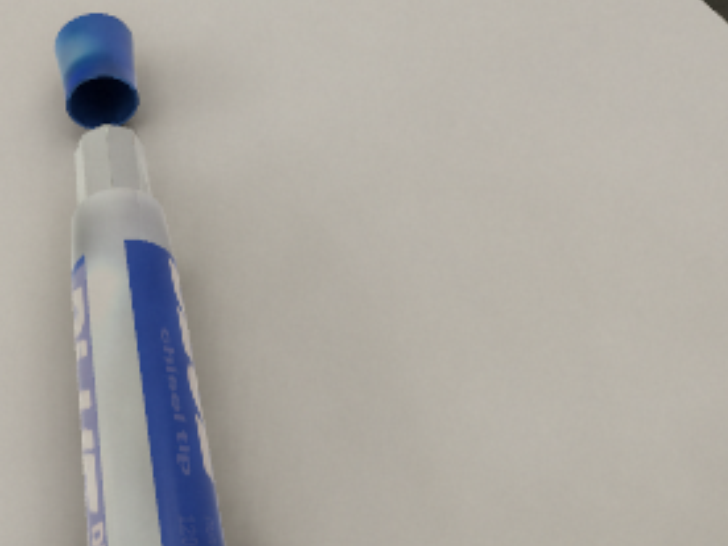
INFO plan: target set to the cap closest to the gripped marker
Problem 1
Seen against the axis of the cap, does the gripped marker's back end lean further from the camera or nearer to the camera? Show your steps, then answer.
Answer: If it were straight, the gripped marker would be seen about 43° from end-on
It's seen about 41° from end-on
Its back end leans 43 - 41 = 2° nearer to the camera, so its leading end points further from the camera
So: nearer
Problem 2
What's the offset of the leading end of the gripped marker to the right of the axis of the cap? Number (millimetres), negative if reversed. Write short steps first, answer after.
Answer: Leading end at (109, 150), cap at (102, 103)
Gap along the axis ≈ 19.8 mm
Pushed straight in, it lands at (100, 88)
Its miss has a component of 0.2 px to the left
Scale that way ≈ 4.74 px/mm
Offset = 0.2 / 4.74 = 0.0 mm
So: 0.0
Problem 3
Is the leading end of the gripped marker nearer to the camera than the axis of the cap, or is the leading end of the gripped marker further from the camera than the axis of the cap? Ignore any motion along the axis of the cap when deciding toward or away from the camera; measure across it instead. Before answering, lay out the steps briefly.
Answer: Leading end at (109, 150), cap at (102, 103)
Gap along the axis ≈ 19.8 mm
Pushed straight in, it lands at (100, 88)
Its miss has a component of 14.5 px nearer to the camera
Scale that way ≈ 3.61 px/mm
Offset = 14.5 / 3.61 = 4.0 mm
So: nearer
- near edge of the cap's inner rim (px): (98, 77)
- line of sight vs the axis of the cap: 39°
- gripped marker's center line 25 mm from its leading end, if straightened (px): (123, 251)
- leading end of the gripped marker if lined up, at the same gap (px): (111, 165)
